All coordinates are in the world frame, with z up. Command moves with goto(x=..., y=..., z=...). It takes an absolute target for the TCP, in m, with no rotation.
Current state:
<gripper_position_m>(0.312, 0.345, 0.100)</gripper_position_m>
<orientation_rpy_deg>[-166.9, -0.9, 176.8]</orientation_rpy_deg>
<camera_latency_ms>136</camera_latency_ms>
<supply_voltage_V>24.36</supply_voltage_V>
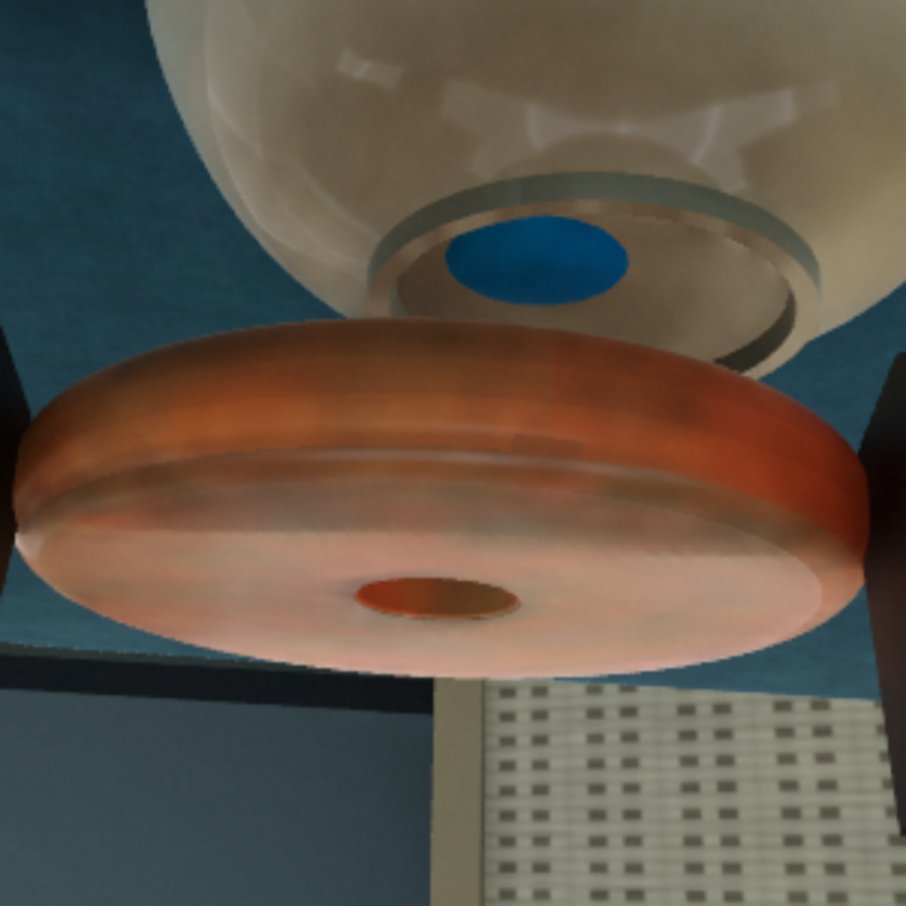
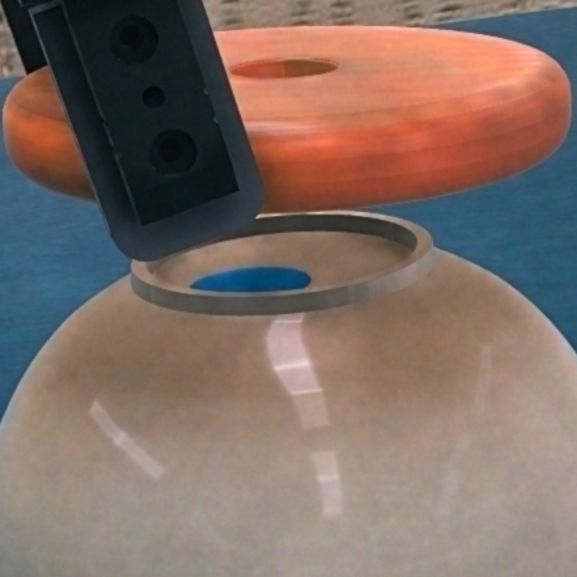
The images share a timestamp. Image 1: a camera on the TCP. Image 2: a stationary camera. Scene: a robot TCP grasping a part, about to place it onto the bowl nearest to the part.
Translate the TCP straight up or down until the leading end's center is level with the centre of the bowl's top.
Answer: goto(x=0.312, y=0.345, z=0.080)
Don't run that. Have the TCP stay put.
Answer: goto(x=0.312, y=0.345, z=0.100)
